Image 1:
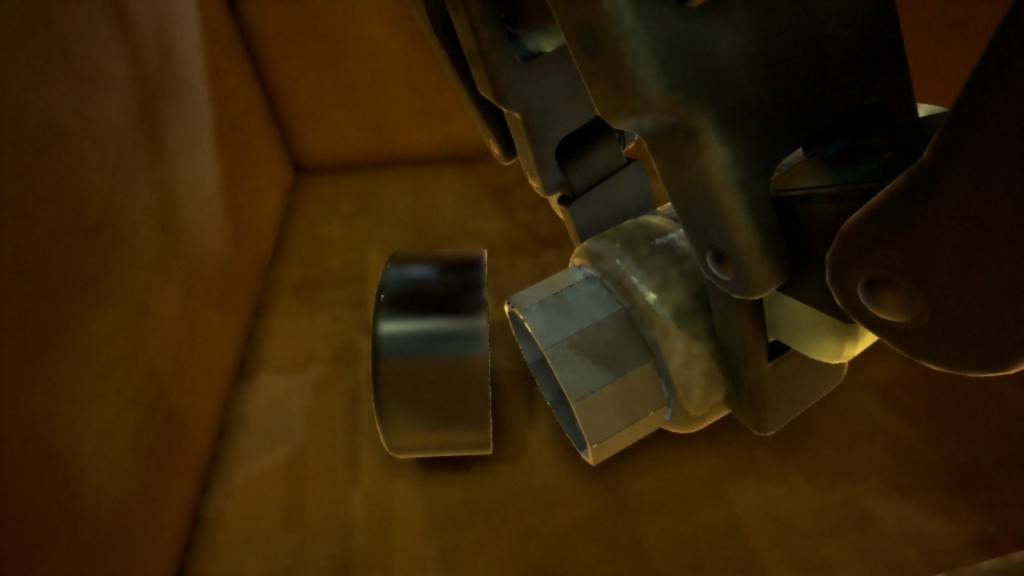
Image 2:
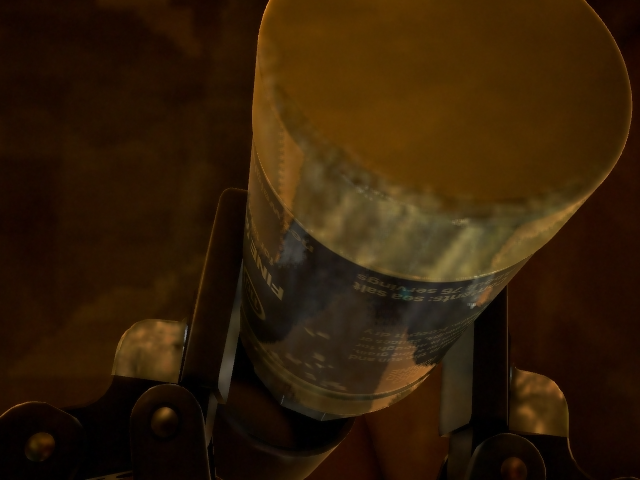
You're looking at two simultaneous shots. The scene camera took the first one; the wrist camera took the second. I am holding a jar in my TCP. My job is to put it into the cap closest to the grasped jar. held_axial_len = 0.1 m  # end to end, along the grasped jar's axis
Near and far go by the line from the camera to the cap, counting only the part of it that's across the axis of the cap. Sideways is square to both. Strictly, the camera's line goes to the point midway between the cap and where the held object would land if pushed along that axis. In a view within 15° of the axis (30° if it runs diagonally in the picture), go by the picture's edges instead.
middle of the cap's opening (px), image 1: (489, 347)
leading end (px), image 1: (544, 379)
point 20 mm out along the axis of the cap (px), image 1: (579, 344)
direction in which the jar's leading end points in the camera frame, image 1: [-0.89, 0.44, -0.14]
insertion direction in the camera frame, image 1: [-1.00, 0.03, -0.06]
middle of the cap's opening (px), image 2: (282, 373)
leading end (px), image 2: (327, 342)
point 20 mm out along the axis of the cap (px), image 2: (317, 327)
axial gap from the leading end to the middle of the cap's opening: 11.6 mm
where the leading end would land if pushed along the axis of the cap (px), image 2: (307, 368)
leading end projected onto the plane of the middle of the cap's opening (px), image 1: (490, 381)
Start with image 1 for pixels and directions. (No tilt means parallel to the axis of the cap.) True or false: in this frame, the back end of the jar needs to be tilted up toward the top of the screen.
False
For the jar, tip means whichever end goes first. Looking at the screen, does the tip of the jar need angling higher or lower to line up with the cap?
Higher
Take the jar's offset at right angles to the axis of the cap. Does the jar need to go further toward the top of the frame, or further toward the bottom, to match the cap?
Further toward the top
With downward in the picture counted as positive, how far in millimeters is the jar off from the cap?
+7.3 mm
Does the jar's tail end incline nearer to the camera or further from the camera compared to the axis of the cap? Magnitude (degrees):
1° further
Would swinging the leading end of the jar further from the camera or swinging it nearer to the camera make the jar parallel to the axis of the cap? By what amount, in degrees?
1° further
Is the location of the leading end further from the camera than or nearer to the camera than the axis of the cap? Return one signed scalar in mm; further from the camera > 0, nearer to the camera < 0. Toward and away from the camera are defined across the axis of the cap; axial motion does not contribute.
-2.6
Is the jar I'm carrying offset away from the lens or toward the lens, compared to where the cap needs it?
It's offset toward the lens.
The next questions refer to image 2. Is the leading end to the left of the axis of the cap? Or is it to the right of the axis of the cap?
right
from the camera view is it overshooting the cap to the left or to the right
to the right
